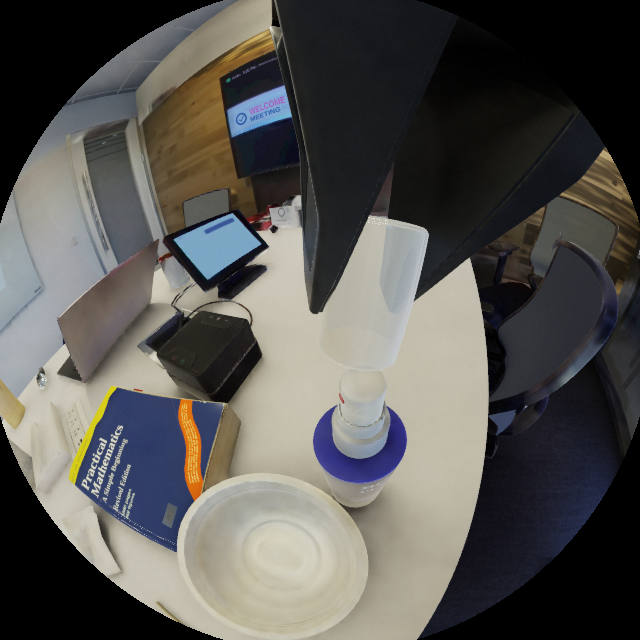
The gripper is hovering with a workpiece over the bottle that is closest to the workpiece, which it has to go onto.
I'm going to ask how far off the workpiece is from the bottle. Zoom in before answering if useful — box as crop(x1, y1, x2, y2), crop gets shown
crop(160, 120, 520, 480)
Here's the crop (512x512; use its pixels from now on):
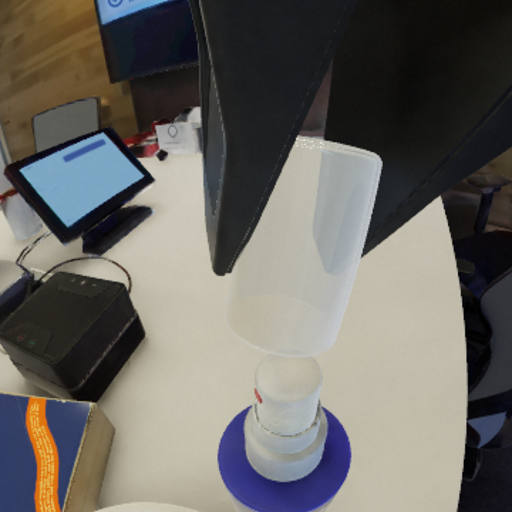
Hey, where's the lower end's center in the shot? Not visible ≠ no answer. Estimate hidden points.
(281, 321)
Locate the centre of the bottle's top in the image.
(288, 373)
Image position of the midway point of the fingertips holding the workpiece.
(271, 250)
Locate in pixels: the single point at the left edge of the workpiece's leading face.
(225, 311)
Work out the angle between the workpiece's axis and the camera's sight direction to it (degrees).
60°
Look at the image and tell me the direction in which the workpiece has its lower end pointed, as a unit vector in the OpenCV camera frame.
[-0.12, 0.89, 0.43]
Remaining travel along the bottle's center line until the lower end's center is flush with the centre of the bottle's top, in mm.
22.6 mm
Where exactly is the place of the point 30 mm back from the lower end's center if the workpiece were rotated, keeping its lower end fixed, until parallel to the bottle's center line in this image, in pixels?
(277, 169)
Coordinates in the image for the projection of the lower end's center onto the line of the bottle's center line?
(290, 306)
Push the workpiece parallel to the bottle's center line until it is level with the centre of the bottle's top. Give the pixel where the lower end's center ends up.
(280, 387)
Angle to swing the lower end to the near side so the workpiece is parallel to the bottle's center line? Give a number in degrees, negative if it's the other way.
-13
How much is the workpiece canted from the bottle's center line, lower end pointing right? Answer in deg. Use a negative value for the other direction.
-11
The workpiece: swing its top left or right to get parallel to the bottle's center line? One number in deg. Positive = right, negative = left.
-11
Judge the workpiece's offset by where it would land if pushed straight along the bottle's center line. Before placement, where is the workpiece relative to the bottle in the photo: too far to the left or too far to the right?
It's too far to the left.
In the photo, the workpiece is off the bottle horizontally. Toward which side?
The left side
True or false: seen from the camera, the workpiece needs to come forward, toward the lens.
False
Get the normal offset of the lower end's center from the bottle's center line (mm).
4.7 mm
